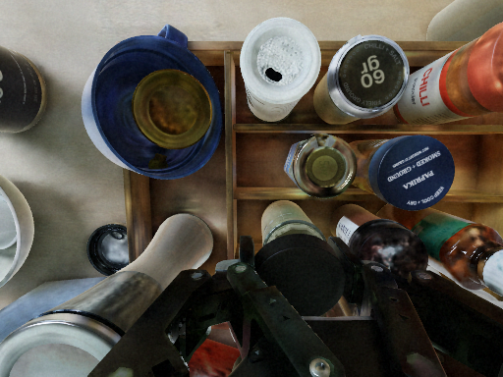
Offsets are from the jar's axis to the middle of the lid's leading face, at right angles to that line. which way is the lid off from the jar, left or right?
left
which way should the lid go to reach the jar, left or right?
right
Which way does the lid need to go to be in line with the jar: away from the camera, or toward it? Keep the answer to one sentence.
It needs to go away from the camera.
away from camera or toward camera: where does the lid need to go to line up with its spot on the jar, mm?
away from camera, 8.6 mm
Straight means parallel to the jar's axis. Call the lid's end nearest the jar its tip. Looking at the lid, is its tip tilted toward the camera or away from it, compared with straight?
toward
